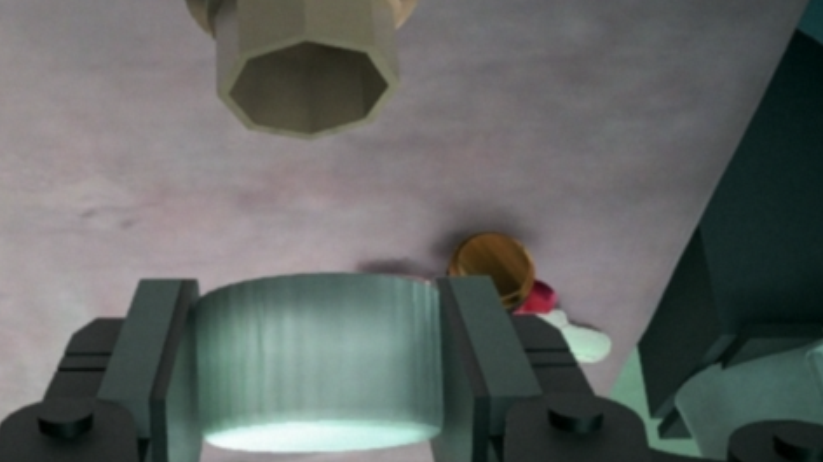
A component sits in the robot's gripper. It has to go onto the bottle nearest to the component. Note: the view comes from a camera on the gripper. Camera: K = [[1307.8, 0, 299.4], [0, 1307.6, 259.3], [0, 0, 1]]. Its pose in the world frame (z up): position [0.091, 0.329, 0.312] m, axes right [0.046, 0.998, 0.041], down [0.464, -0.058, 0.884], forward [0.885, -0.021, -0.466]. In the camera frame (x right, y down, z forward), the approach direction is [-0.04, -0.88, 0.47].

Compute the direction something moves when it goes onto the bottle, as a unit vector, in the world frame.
[0.00, 0.00, -1.00]
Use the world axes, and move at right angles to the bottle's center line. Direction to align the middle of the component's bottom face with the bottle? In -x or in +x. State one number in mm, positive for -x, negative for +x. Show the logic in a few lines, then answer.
Move right ≈ 0.3 mm, along [0.01, 1.00, 0.00]
Move away from the camera ≈ -0.2 mm, along [1.00, -0.01, 0.00]
x: 0.3 × 0.01 + -0.2 × 1.0 = -0.2 mm
Answer: 0.2
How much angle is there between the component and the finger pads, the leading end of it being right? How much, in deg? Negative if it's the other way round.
-1
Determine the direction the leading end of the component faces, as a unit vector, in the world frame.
[-0.23, 0.02, -0.97]
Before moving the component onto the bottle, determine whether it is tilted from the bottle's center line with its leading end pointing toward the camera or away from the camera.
Toward
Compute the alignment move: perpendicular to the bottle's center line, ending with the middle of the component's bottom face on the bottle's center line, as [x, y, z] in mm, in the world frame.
[-0.2, 0.3, 0.0]
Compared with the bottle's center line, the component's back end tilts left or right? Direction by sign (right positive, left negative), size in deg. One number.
-1
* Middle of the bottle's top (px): [309, 90]
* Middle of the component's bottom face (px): [318, 300]
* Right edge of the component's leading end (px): [440, 296]
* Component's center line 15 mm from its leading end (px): [322, 428]
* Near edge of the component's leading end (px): [315, 271]
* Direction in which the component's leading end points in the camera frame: [-0.03, -0.97, 0.25]
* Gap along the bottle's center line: 29.9 mm
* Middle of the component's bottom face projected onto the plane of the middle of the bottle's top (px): [306, 91]
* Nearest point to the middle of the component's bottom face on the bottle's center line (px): [320, 299]
